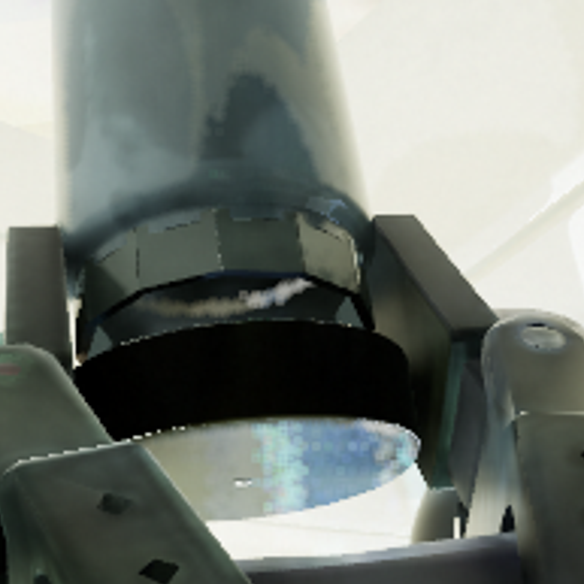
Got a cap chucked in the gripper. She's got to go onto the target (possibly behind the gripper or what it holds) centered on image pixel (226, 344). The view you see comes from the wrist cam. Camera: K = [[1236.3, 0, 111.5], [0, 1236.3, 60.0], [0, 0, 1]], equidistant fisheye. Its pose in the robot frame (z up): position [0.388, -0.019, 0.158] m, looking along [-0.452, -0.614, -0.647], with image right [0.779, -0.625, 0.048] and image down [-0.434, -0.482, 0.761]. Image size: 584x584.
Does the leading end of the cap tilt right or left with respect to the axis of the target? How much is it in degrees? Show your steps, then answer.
Leading end at (232, 387)
10 mm back along its center line: (240, 463)
If it were straight, that would be at (240, 460)
The difference has a component of 0.8 px left
At about 8.25 px/mm, that's 0.8 / 8.25 = 0.1 mm
Its rear end leans asin(0.1 / 10) = 1° that way, so its leading end points right
=> right, 1°
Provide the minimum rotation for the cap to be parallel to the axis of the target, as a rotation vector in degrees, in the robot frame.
[-4, 3, 0]
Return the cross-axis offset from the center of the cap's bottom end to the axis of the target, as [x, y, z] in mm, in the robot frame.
[-0.1, 0.1, 0.0]
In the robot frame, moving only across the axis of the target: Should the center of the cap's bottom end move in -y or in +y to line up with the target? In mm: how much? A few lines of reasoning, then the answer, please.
Move right ≈ -0.1 mm, along [0.85, -0.52, 0.00]
Move away from the camera ≈ 0.0 mm, along [-0.52, -0.85, 0.00]
y: -0.1 × -0.52 + 0.0 × -0.85 = 0.1 mm
=> +y, 0.1 mm
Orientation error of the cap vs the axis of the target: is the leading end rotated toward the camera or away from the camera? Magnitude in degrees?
toward, 5°
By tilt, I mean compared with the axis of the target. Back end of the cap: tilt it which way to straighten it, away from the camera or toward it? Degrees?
Toward the camera, 5°
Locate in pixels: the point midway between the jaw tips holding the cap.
(210, 286)
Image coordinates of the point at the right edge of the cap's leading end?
(407, 366)
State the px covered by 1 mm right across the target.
7.9
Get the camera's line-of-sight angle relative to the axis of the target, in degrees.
63°
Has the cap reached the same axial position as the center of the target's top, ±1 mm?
no
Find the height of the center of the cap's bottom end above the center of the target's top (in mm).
6.0 mm
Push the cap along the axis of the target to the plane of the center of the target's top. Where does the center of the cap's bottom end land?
(228, 344)
